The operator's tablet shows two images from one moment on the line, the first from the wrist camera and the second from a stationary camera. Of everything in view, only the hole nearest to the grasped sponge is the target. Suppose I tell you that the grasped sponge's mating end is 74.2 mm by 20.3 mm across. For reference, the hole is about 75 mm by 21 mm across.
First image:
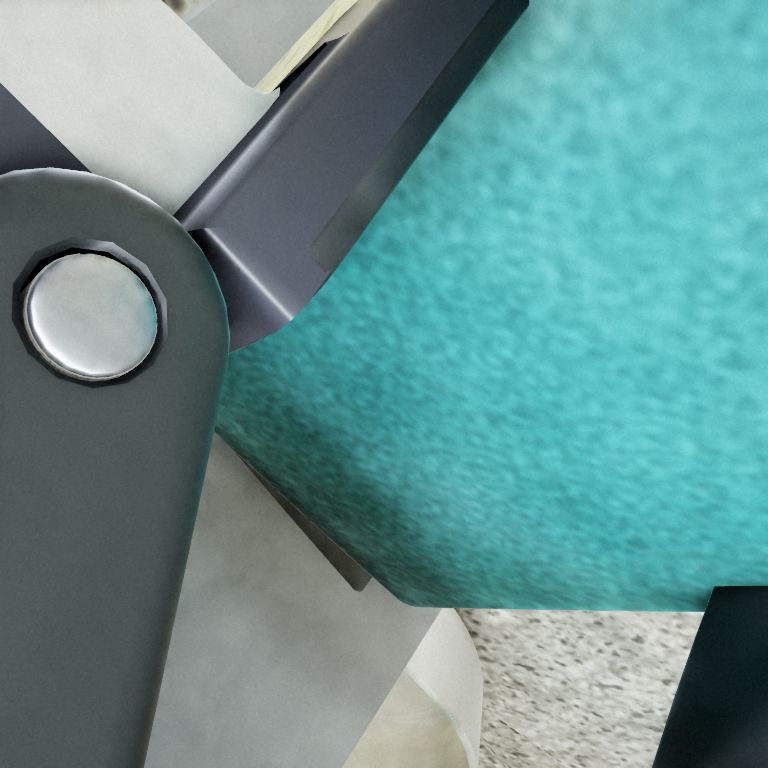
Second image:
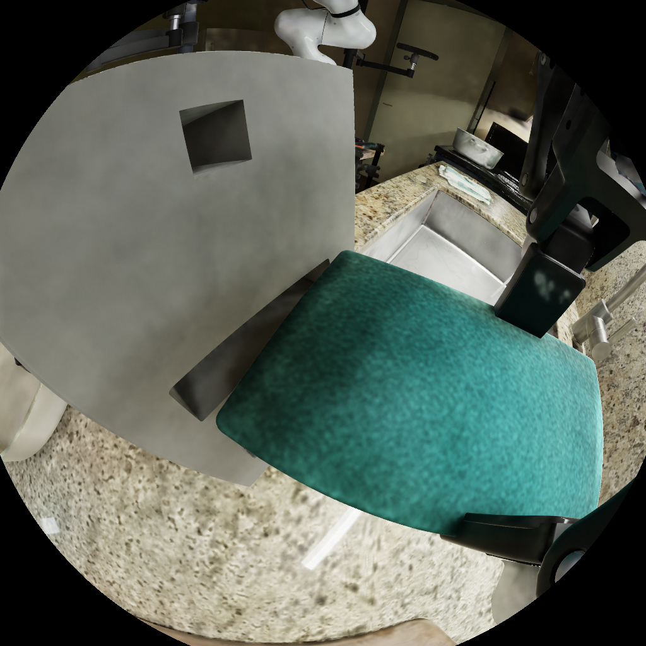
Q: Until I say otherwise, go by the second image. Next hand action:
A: Tilt the grasped sponge's back end 6 degrees toward the bottom of the picture and 10 degrees toward the viewer, pivoting on its leading end. Roll it 3 degrees clockwise, as seen from its back end. Move the grasped sponge 4.0 mm toward the bottom of the picture and 2.8 mm away from the viewer. Then guide it straight in.
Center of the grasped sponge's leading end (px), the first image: (280, 422)
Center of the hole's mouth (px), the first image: (273, 411)
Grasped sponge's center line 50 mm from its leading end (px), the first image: (509, 346)
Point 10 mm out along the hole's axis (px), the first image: (307, 412)
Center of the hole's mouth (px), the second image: (269, 329)
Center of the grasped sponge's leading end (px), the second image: (292, 328)
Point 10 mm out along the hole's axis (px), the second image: (291, 342)
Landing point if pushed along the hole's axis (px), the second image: (271, 316)
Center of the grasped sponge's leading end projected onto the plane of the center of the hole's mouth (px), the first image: (248, 420)
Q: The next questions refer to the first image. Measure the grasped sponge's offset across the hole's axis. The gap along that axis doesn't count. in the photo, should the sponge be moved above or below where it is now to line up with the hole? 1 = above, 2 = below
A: 1
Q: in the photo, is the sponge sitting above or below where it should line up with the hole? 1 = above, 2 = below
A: 2
